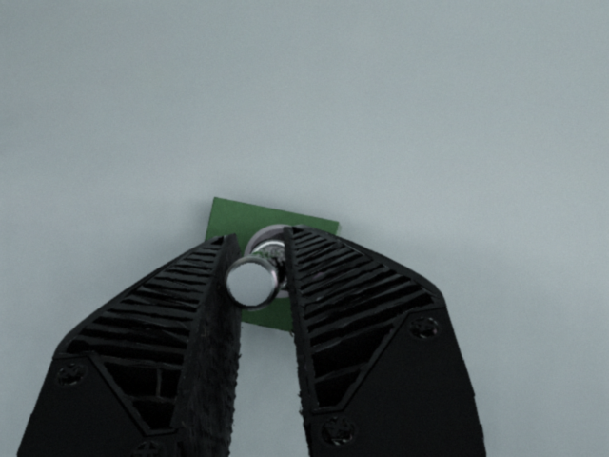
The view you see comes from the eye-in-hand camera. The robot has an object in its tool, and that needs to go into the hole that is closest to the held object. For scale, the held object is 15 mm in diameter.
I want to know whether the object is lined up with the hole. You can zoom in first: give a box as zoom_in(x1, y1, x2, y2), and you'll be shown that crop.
zoom_in(210, 200, 330, 320)
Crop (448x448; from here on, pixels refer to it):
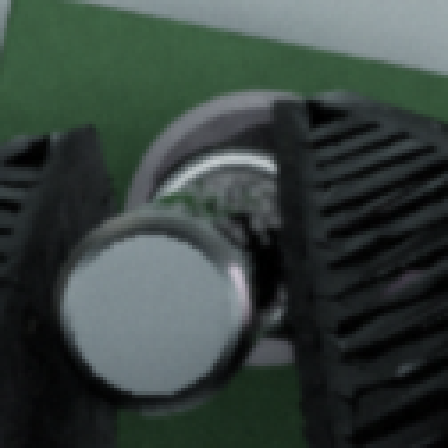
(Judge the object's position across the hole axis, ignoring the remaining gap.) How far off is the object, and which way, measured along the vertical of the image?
1 mm toward the bottom
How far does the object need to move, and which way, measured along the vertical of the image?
1 mm toward the top
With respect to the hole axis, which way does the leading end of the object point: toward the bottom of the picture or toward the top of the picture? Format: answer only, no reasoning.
up
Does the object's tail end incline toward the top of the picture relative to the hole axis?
no
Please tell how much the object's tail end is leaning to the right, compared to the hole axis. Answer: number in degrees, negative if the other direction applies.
3
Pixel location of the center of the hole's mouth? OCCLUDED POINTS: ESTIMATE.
x=259, y=227
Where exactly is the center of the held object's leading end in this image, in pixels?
x=239, y=239
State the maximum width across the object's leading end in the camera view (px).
198 px
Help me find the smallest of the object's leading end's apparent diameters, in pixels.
196 px
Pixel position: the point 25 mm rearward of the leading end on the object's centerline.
x=209, y=265
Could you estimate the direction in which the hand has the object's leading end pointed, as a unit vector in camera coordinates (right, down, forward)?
[0.03, -0.01, 1.00]
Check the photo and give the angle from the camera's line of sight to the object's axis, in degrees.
6°
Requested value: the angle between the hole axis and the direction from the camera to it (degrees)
7°
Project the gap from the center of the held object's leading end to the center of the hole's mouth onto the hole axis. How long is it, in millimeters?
Unclear when looking along the axis: probably 0 to 14 mm. A look from the side would settle it.
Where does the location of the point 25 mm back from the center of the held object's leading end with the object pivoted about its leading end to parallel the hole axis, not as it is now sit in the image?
x=187, y=237
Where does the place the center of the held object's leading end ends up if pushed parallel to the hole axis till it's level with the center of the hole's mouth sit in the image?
x=244, y=240
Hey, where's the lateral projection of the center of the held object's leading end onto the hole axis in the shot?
x=255, y=227
